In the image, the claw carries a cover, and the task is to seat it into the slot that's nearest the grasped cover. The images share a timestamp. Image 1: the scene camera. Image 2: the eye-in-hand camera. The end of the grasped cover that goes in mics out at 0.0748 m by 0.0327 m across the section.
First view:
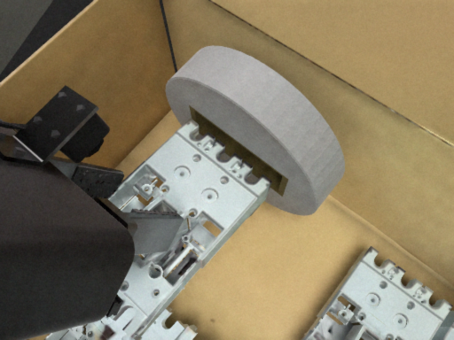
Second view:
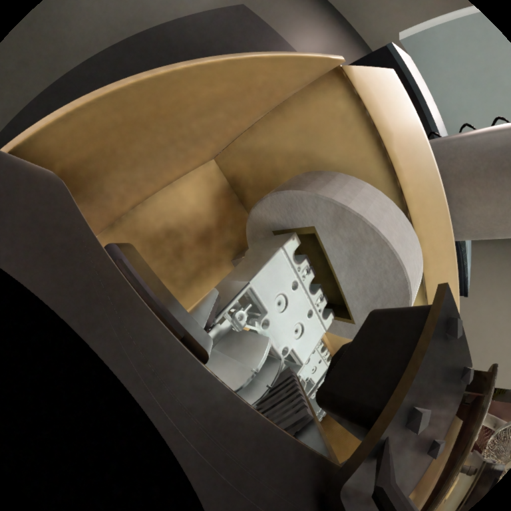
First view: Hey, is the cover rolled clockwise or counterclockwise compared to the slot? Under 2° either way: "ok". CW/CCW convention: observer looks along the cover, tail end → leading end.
ok
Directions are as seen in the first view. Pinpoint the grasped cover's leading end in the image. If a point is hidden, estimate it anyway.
(228,159)
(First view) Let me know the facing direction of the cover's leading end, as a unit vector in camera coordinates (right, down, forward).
[0.65, -0.68, 0.35]
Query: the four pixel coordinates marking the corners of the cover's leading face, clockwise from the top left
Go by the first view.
(190,118), (272,181), (266,198), (191,140)
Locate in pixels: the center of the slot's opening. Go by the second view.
(316,280)
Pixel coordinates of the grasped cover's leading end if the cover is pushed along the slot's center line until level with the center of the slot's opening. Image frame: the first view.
(232,154)
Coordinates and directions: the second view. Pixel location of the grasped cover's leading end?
(299,278)
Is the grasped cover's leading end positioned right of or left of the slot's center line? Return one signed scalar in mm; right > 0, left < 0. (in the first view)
-0.9
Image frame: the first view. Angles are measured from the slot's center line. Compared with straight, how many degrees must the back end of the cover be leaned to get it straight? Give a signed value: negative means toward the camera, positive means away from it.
+5.8°
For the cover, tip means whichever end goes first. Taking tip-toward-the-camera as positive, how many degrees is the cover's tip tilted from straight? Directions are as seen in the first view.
-5.8 degrees
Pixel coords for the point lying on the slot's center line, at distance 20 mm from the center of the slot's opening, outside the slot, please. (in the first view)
(218,172)
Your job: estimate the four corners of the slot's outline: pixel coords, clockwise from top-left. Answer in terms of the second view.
(276,236), (314,233), (351,320), (317,312)
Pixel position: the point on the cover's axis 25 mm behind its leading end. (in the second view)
(281,303)
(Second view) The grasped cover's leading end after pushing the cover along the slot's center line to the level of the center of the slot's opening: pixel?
(303,274)
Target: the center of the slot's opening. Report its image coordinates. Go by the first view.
(236,152)
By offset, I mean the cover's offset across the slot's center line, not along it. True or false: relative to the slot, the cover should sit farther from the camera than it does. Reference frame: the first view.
False
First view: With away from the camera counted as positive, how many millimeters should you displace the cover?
-11.9 mm
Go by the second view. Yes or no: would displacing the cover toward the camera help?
Yes
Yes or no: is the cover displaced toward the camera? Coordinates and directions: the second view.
No
